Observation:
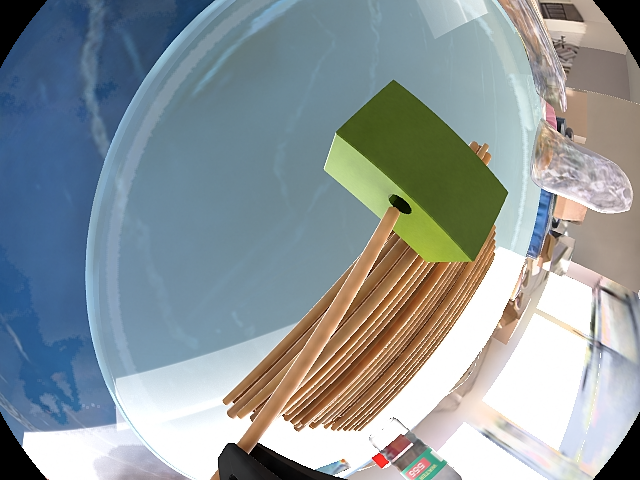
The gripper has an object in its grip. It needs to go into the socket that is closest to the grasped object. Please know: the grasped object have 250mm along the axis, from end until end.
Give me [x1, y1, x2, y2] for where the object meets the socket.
[330, 170, 430, 270]
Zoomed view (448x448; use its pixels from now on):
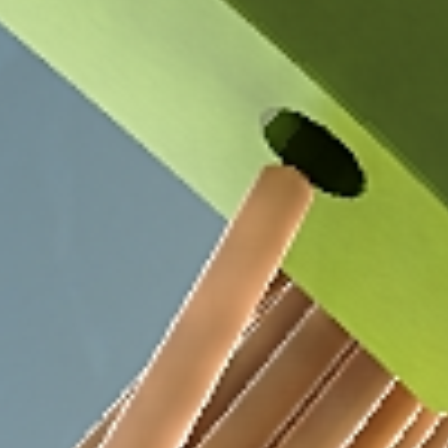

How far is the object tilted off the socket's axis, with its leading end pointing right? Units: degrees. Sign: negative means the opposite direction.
-9

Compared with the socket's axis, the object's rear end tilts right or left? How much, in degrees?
right, 9°

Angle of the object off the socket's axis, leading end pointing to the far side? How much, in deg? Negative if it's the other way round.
-1

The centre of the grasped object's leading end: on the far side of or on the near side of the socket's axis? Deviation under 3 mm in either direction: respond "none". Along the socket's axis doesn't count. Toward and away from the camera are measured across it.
none

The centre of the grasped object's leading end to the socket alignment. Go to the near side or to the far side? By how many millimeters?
0 mm

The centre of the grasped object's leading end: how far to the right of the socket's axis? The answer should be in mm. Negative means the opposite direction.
0

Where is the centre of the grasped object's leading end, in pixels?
(291, 175)

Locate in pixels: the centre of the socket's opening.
(312, 154)

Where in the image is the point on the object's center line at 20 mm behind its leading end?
(181, 375)

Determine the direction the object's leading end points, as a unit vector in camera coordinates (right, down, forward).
[0.52, -0.85, 0.13]

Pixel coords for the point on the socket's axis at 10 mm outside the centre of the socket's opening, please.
(246, 239)

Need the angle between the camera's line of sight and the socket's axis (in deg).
65°

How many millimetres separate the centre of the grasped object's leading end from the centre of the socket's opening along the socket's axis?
3 mm

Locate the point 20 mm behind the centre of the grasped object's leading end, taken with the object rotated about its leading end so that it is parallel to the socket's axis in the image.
(151, 353)

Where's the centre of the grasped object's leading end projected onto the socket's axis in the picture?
(295, 176)

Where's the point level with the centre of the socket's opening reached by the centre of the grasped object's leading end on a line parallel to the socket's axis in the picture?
(308, 152)

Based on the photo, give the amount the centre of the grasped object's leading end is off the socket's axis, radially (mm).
0 mm
